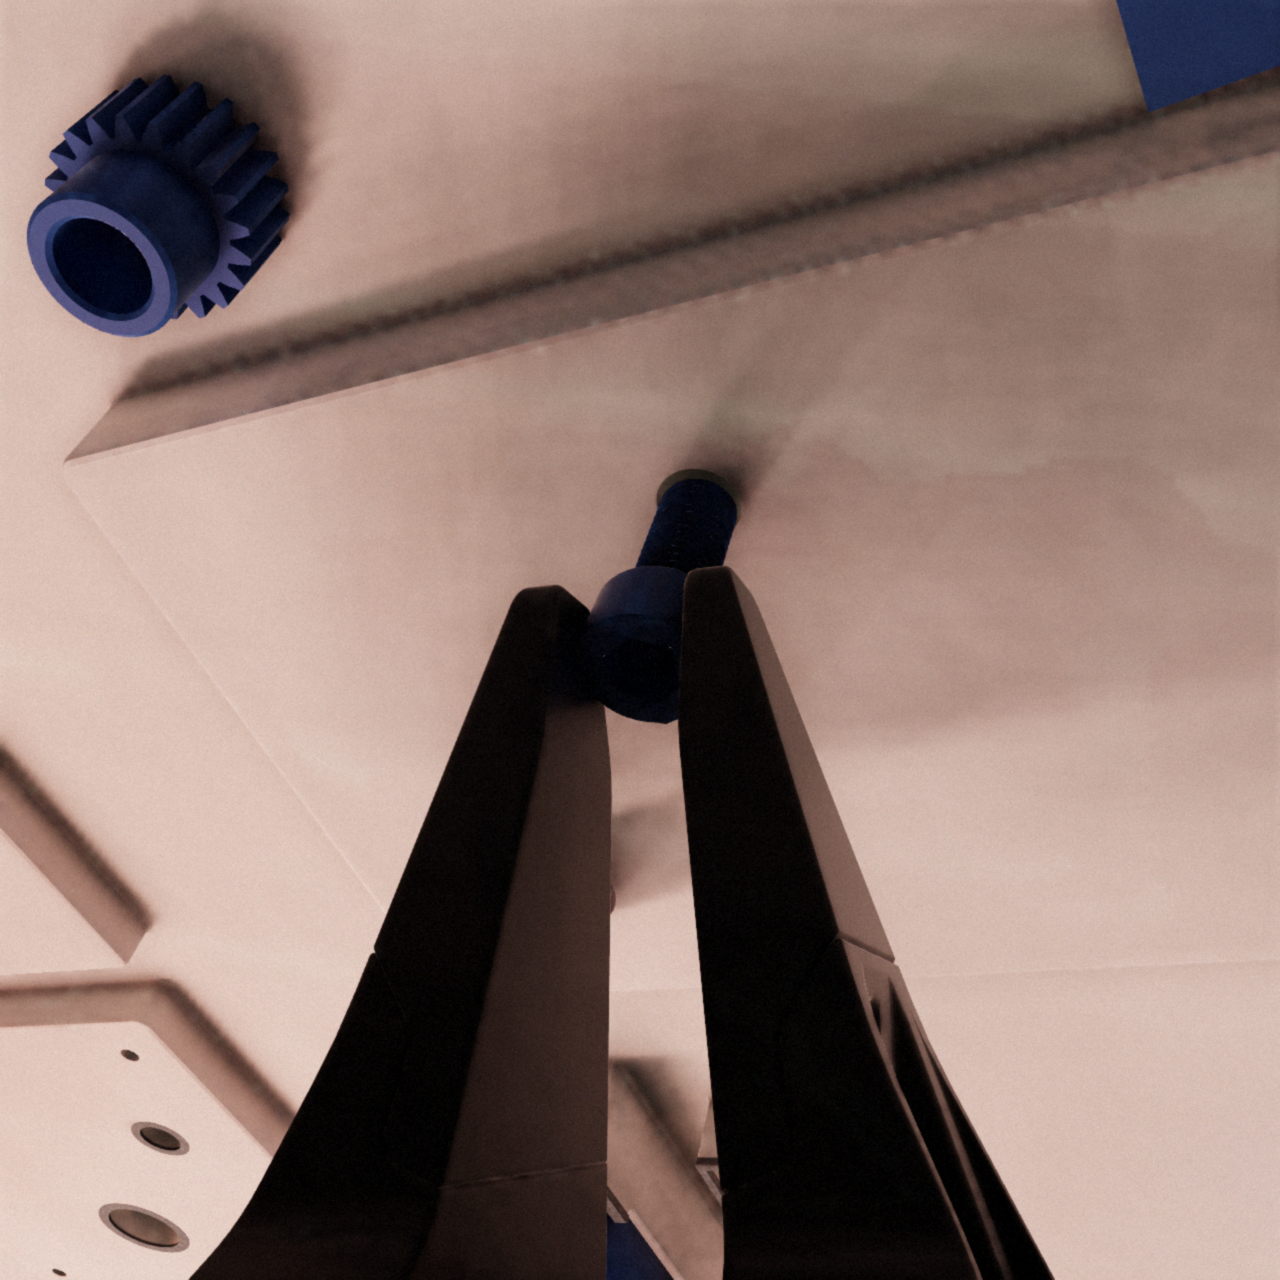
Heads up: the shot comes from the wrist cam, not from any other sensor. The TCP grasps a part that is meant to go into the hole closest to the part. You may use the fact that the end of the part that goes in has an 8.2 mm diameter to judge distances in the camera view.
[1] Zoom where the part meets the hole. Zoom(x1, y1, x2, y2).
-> zoom(520, 410, 890, 780)
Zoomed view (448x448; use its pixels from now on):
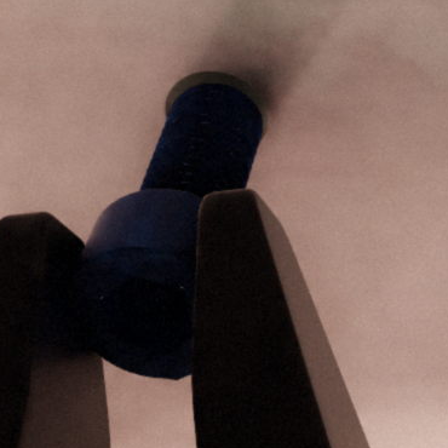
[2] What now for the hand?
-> Swing the part's back end 5° to the far side, pivoting on its leading end. Then slide it straight in.
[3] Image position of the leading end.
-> [217, 120]
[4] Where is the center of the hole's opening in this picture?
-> [216, 115]
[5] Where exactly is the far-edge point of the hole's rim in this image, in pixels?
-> [204, 153]
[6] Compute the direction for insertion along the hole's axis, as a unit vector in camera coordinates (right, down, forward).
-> [0.22, -0.66, 0.72]
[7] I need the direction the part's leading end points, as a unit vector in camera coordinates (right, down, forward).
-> [0.22, -0.59, 0.77]
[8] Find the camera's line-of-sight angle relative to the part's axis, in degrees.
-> 34
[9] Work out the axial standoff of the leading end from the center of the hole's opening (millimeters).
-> 0.9
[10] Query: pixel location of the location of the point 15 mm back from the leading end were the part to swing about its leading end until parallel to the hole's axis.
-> [181, 230]
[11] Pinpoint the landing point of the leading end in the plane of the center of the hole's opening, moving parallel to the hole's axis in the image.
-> [219, 114]
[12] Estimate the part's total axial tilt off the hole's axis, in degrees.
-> 5
